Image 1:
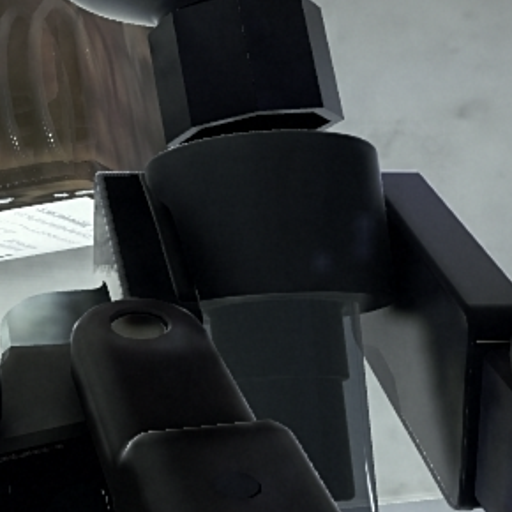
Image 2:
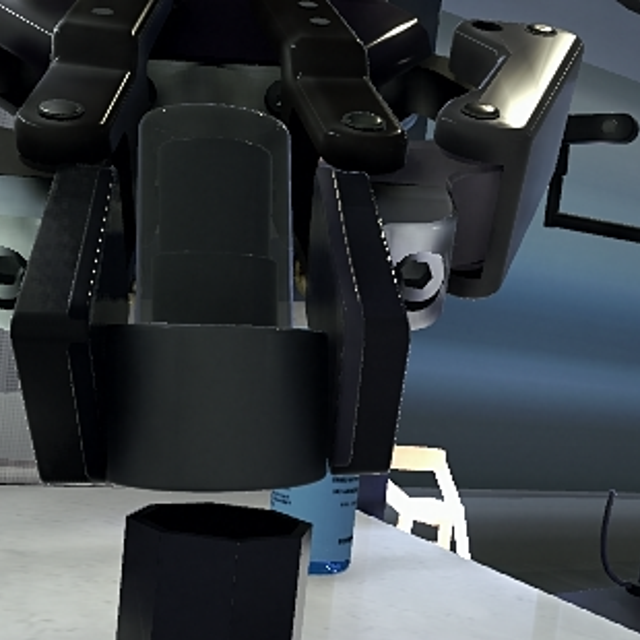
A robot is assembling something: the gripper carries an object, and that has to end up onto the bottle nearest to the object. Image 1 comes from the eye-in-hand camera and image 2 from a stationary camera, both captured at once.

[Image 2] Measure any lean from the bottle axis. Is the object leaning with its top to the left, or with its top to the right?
Top to the left

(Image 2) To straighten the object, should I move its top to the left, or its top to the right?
Top to the right

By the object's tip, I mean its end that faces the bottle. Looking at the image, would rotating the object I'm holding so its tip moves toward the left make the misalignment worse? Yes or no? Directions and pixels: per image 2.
No

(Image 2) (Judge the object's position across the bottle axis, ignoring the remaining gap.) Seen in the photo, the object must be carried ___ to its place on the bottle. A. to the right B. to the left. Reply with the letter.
A

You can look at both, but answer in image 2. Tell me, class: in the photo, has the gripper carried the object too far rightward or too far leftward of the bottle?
It has carried it too far leftward.

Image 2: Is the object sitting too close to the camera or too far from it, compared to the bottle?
Too far
